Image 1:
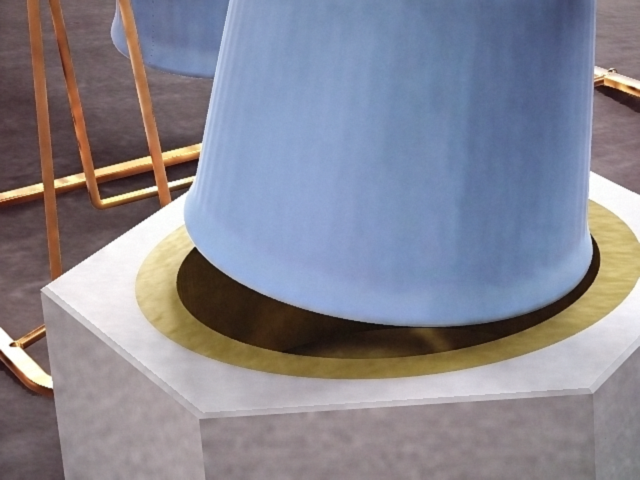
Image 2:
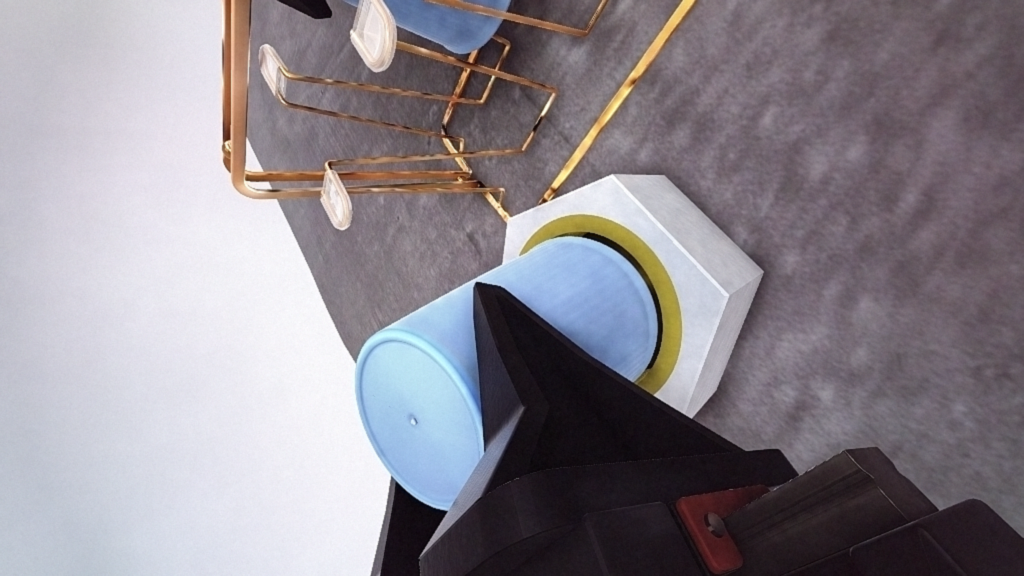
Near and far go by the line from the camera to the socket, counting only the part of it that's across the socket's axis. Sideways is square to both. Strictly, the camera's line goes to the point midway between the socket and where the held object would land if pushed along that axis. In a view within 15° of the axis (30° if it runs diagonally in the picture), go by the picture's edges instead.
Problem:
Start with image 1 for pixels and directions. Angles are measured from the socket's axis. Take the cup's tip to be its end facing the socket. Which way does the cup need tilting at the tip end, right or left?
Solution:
Right
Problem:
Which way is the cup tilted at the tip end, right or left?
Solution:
Left
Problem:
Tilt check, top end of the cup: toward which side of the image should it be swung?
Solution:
Left
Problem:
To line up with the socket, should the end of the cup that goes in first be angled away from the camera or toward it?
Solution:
toward
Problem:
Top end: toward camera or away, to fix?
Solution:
away
